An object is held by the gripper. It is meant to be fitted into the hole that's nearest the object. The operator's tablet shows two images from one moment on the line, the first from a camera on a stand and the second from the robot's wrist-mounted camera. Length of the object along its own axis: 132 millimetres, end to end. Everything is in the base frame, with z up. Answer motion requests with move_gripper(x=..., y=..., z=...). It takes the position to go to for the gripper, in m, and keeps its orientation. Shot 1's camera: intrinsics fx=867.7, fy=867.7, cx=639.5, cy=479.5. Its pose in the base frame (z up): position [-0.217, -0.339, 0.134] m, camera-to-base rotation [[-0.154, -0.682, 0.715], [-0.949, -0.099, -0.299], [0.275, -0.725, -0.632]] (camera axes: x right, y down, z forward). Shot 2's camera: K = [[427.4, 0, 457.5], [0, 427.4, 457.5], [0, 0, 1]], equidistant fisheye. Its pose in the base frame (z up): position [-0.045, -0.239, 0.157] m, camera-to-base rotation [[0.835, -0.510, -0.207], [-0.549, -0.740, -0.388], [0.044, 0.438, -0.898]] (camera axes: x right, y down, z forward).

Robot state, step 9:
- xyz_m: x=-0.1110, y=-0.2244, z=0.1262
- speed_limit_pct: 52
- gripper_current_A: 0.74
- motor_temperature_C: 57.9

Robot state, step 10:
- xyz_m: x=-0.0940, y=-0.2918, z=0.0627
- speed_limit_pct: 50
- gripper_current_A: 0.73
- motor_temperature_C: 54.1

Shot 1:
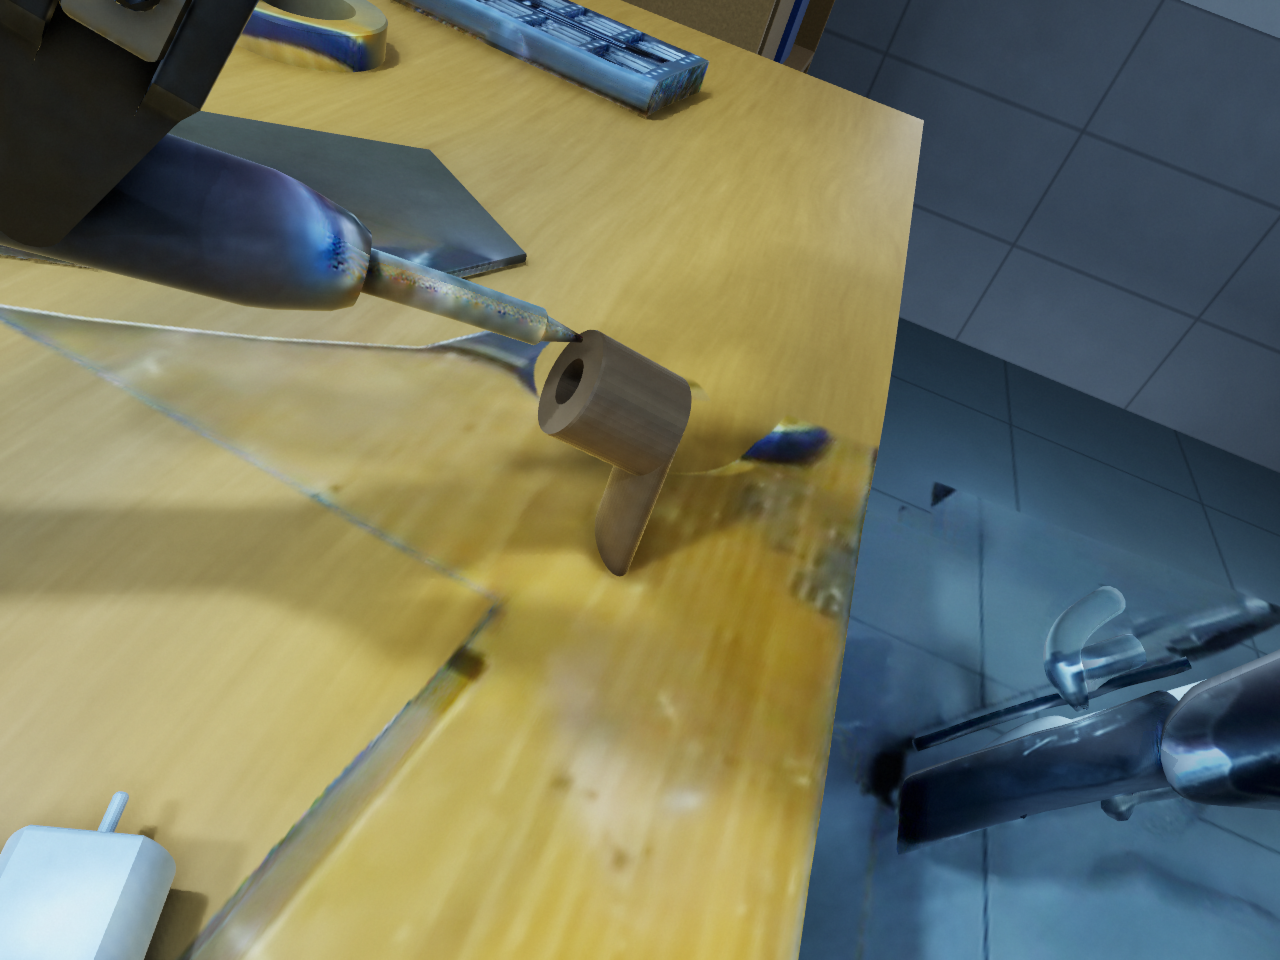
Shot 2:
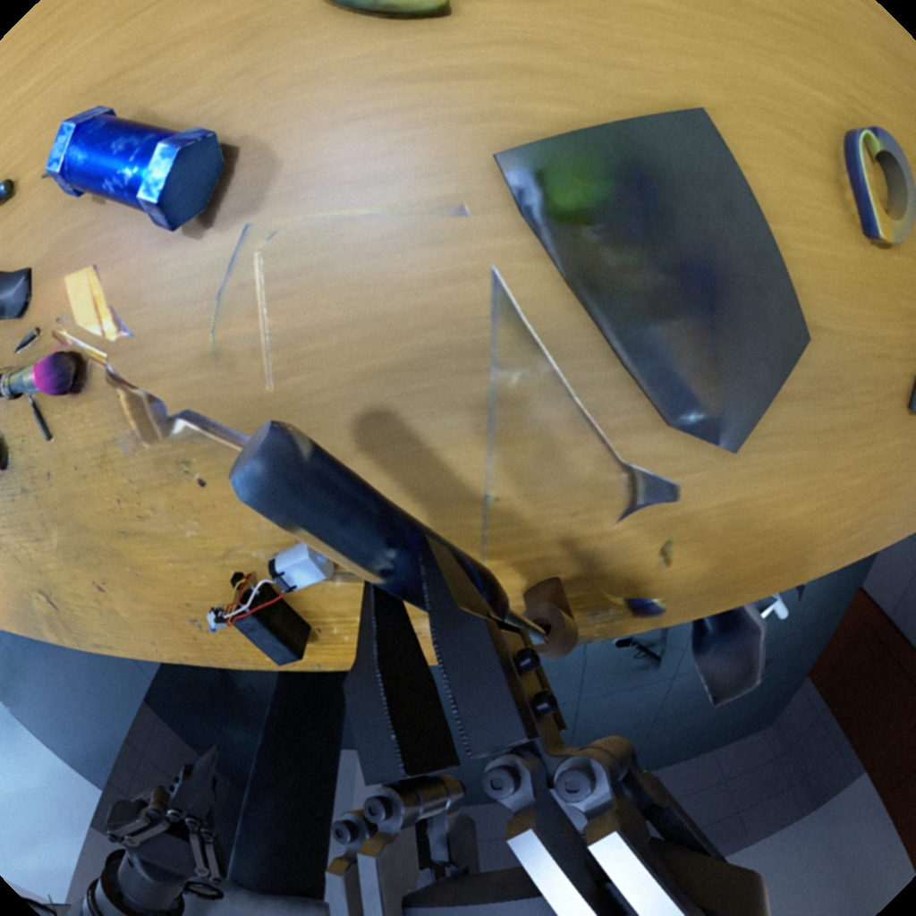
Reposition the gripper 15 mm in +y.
move_gripper(x=-0.0940, y=-0.2768, z=0.0627)
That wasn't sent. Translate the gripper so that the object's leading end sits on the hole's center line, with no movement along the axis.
move_gripper(x=-0.0955, y=-0.2888, z=0.0551)
